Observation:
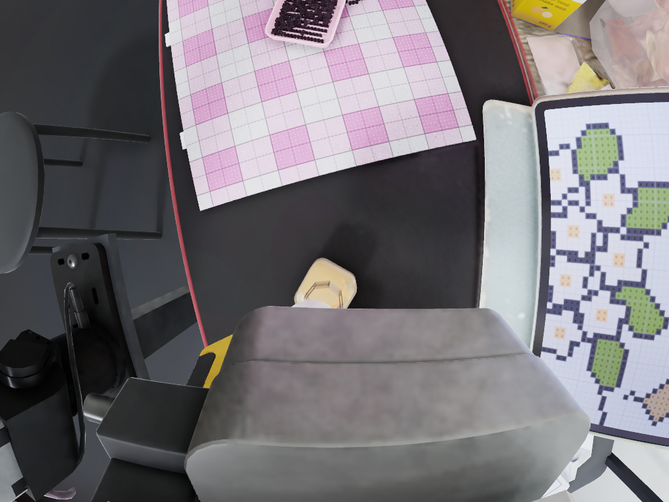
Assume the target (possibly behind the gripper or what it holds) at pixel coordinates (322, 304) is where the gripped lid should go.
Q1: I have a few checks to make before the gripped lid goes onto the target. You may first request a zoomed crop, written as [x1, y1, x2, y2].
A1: [270, 250, 390, 370]
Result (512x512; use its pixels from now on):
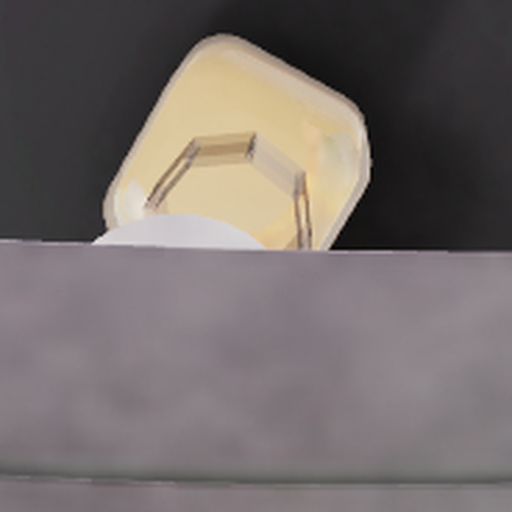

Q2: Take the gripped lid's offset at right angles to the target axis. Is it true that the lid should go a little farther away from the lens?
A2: No

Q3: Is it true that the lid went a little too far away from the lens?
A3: Yes

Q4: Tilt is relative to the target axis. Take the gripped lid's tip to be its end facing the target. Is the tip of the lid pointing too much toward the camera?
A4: No

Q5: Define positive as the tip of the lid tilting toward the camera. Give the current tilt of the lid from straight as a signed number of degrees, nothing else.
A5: -5

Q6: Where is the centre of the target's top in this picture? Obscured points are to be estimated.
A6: [226, 233]

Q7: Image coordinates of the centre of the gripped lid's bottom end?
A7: [175, 339]

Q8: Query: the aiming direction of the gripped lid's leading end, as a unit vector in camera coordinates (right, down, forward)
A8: [-0.12, -0.06, 0.99]

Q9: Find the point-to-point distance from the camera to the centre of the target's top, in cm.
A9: 19.3 cm

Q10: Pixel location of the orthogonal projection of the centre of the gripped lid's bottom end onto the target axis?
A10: [203, 319]

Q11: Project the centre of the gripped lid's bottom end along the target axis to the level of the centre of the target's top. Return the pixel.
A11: [203, 250]
